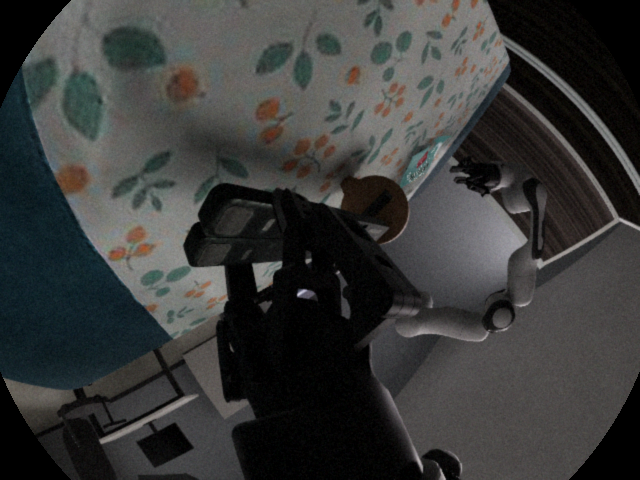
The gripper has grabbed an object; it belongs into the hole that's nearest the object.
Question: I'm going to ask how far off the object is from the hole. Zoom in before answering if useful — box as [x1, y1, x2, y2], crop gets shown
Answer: [280, 140, 430, 290]
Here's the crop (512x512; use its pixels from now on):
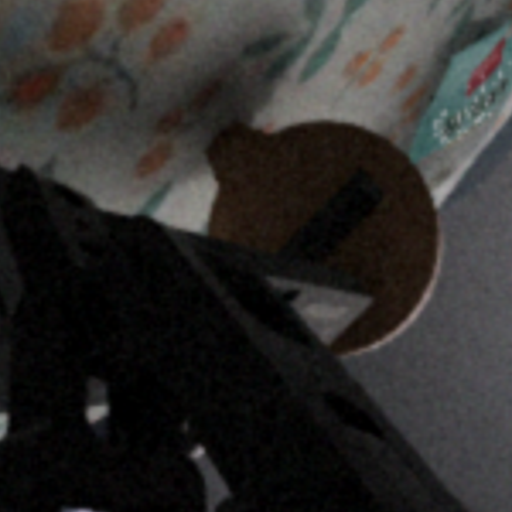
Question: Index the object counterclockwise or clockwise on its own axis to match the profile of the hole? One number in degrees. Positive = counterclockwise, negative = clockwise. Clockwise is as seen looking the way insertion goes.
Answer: 2
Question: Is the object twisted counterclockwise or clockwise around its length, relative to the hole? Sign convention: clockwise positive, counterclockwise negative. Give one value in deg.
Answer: 2
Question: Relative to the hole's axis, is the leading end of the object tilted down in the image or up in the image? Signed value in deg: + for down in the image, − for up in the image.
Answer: 1
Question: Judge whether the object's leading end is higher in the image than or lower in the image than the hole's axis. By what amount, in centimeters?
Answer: lower, 4.3 cm
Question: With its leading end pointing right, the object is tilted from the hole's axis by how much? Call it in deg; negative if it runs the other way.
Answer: 9
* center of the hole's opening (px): [319, 236]
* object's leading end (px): [317, 333]
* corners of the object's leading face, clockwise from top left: [265, 362], [352, 279], [372, 302], [283, 385]
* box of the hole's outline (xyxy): [259, 175, 379, 297]
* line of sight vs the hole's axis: 14 deg
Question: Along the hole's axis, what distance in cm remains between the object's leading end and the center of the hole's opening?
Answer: Unclear when looking along the axis: roughly 0 to 1.7 cm. A look from the side would settle it.
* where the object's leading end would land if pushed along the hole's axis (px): [320, 333]
